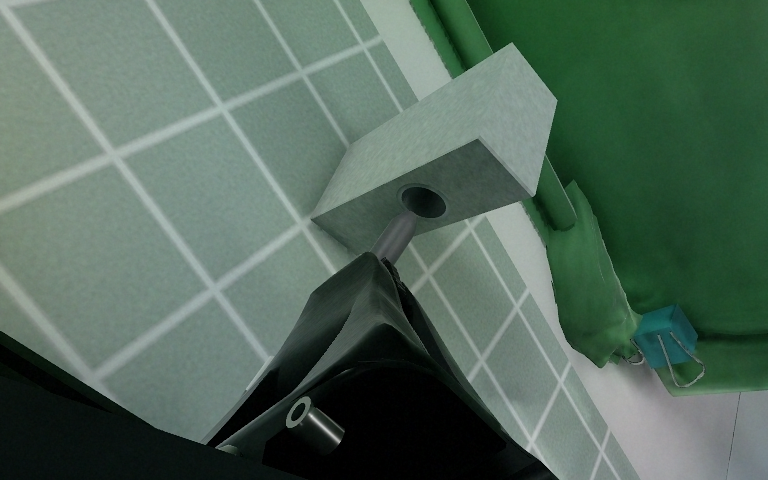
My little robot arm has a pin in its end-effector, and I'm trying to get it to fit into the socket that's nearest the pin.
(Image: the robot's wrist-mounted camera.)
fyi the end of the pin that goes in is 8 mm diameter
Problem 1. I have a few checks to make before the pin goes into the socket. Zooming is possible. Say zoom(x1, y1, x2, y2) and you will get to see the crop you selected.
zoom(350, 150, 480, 280)
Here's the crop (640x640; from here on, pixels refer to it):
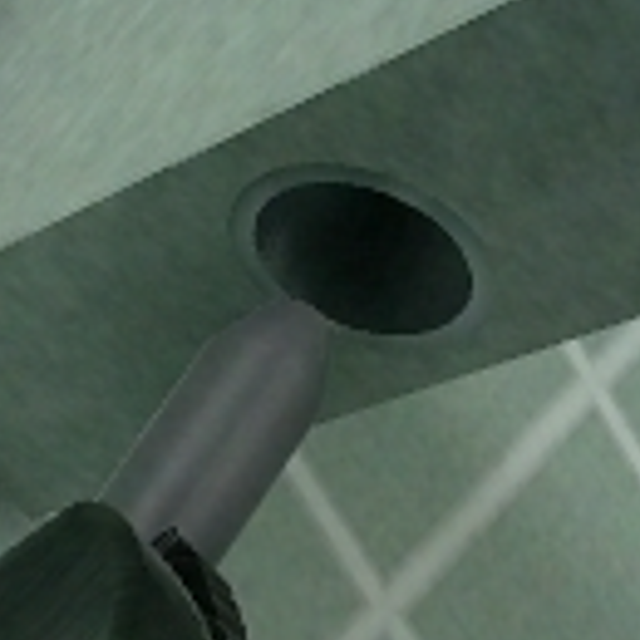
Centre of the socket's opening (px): [361, 261]
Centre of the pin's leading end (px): [305, 317]
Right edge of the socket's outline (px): [468, 303]
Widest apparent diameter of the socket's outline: 229 px
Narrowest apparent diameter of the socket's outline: 138 px
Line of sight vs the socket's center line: 53°
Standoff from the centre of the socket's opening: 4.2 mm
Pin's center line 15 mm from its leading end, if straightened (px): [224, 518]
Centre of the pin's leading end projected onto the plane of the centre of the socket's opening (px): [326, 265]
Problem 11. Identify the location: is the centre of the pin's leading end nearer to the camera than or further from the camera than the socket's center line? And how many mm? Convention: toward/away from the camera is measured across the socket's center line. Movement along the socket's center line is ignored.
Further, 1.7 mm
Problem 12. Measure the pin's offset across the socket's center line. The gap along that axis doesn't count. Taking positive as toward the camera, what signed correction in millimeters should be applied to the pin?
+1.7 mm
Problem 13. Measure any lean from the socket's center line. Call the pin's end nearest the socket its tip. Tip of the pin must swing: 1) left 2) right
1
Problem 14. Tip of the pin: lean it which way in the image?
Left
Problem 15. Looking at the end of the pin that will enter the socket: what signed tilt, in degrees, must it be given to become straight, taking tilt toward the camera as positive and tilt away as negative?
-8°
